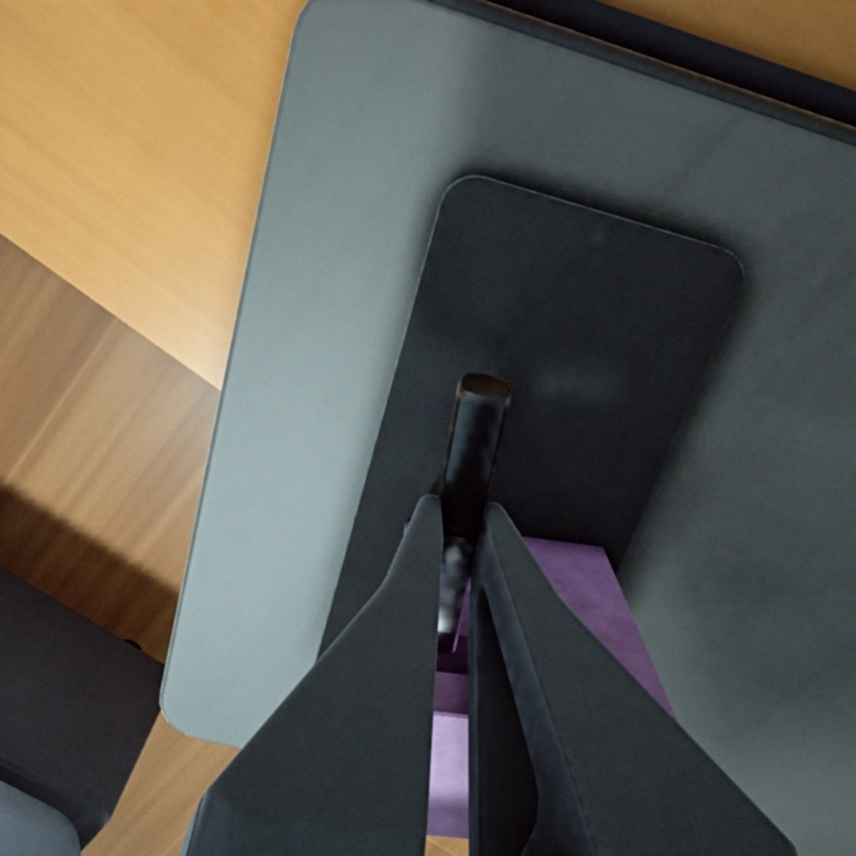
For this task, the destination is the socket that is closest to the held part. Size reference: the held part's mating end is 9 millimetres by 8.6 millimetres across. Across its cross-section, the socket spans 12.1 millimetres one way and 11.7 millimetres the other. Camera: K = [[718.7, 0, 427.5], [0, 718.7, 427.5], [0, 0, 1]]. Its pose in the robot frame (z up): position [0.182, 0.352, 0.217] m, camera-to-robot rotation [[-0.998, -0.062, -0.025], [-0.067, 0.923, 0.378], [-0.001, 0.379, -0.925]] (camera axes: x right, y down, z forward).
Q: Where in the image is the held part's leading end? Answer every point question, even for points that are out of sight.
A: (435, 640)

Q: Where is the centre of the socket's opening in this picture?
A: (450, 653)

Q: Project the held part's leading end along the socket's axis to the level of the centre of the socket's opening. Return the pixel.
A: (434, 644)

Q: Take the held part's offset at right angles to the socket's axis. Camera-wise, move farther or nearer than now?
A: Nearer

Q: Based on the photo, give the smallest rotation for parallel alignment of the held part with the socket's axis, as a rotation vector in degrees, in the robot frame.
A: [9, -1, -1]

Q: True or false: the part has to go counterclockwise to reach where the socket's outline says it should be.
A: True.

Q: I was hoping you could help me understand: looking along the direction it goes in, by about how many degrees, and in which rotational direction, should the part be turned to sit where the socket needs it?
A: 6° counterclockwise

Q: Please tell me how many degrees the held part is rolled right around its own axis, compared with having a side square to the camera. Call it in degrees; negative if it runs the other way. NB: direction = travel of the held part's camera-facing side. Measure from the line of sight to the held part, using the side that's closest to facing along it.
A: 2

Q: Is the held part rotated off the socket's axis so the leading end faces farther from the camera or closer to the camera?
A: farther

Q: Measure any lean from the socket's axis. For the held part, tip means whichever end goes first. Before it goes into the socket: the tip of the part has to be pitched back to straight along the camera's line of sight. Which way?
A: Toward the lens

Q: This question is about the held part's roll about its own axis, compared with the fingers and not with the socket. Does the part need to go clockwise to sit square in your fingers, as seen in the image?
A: No

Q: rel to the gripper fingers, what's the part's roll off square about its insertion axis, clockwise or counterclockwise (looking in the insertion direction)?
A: clockwise

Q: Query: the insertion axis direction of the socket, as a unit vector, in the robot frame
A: [0.08, 1.00, 0.00]

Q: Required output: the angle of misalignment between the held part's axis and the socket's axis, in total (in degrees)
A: 9°
